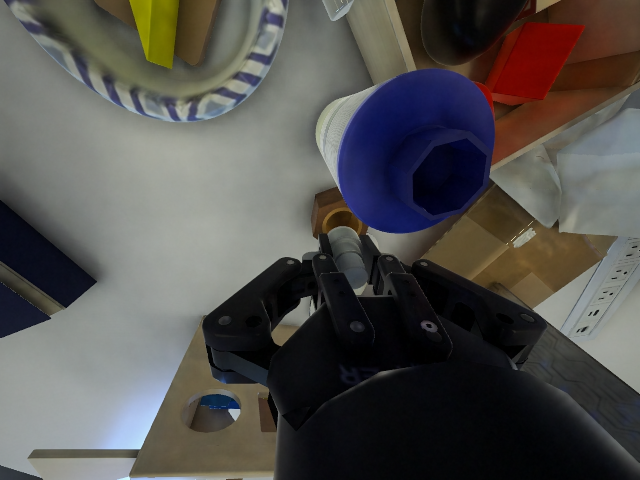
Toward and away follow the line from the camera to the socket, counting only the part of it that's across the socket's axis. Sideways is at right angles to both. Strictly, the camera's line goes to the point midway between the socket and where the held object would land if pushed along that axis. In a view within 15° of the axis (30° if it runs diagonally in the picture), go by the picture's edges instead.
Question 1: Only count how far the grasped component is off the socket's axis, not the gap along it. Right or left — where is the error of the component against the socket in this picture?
Left

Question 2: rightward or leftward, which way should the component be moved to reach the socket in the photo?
rightward

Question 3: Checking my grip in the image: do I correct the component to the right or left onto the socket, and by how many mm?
Right, 5.1 mm

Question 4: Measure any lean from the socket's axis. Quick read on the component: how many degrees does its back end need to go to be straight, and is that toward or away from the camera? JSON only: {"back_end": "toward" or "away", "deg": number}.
{"back_end": "away", "deg": 3}

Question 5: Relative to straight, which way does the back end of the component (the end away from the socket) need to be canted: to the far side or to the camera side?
Far side

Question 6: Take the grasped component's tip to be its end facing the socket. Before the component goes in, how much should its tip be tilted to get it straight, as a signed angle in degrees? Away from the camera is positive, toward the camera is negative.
-3°

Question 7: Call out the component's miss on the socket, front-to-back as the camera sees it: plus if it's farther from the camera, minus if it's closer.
+1.5 mm

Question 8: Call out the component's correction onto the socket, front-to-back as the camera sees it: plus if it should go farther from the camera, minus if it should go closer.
-1.5 mm

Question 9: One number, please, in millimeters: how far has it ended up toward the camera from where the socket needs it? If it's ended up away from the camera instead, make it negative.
-1.5 mm
